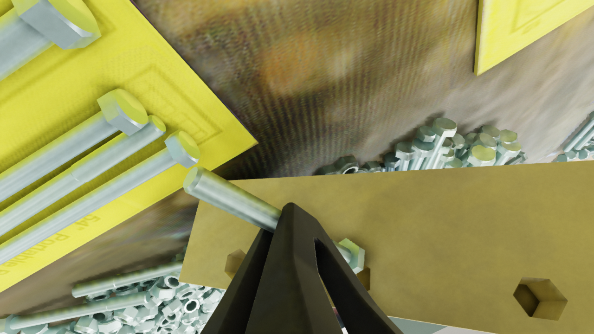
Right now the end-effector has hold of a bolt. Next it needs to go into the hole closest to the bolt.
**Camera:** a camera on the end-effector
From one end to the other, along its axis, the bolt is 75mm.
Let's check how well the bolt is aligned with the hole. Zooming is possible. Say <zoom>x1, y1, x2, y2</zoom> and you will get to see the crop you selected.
<zoom>250, 200, 380, 330</zoom>
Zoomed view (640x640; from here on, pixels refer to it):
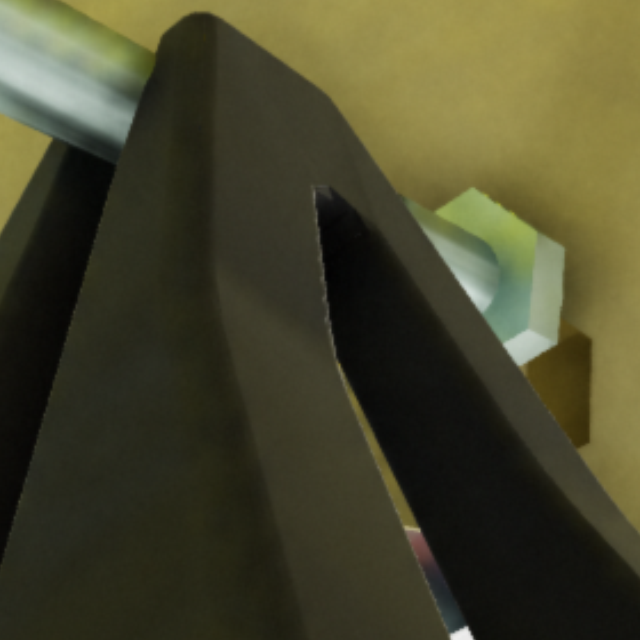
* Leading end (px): [497, 296]
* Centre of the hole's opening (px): [507, 381]
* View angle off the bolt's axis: 35 degrees
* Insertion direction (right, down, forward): [0.43, 0.40, 0.81]
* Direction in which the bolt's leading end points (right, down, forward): [0.65, 0.47, 0.60]
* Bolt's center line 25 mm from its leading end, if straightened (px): [397, 249]
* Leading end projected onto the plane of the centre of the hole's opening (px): [505, 300]
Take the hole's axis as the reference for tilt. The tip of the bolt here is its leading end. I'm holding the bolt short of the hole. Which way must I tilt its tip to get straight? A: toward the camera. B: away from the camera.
B
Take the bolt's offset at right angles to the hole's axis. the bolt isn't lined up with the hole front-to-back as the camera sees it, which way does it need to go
forward, toward the camera
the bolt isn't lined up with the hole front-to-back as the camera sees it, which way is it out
back, away from the camera
